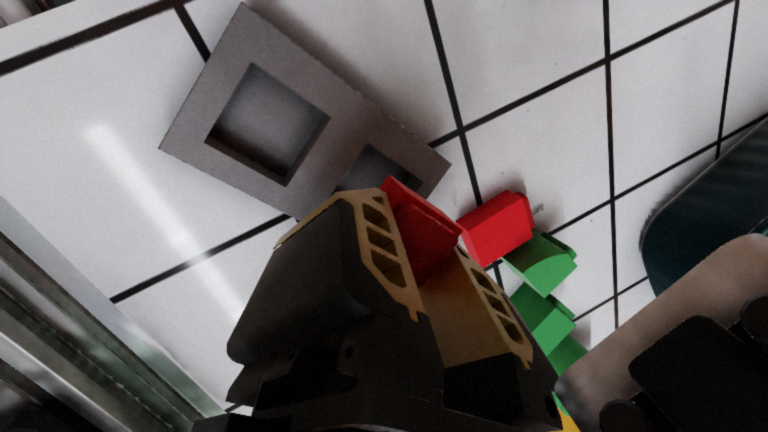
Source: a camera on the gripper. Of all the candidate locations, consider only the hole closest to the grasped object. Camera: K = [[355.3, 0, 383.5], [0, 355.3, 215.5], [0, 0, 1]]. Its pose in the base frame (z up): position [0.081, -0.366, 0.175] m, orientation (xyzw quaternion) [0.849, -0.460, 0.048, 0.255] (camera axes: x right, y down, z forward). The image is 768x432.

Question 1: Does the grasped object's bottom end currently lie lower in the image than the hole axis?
Yes
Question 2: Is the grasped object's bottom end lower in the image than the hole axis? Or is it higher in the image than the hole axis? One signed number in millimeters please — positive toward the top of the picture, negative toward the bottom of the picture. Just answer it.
-4
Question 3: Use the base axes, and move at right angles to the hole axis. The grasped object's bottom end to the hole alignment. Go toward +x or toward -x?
+x
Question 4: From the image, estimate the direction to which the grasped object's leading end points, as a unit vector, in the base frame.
[0.03, 0.00, -1.00]
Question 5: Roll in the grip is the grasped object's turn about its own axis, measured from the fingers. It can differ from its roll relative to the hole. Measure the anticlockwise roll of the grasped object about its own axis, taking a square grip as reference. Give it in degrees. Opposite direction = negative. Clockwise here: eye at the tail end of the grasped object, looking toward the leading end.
0
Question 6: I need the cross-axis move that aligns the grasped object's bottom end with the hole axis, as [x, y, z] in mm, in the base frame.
[2.6, 2.5, 0.0]
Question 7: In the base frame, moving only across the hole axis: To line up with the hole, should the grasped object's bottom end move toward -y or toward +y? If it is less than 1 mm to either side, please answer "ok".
+y
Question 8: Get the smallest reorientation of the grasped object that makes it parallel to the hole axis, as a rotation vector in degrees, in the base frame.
[0, 2, 0]
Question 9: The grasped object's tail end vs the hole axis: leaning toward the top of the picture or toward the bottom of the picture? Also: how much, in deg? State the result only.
Down, 1°
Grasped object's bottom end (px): (394, 223)
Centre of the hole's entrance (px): (374, 194)
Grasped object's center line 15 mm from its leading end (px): (406, 240)
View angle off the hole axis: 26°
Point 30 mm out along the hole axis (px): (395, 218)
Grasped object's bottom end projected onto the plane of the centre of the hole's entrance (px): (375, 201)
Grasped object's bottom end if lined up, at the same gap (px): (393, 215)
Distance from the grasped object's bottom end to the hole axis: 4 mm
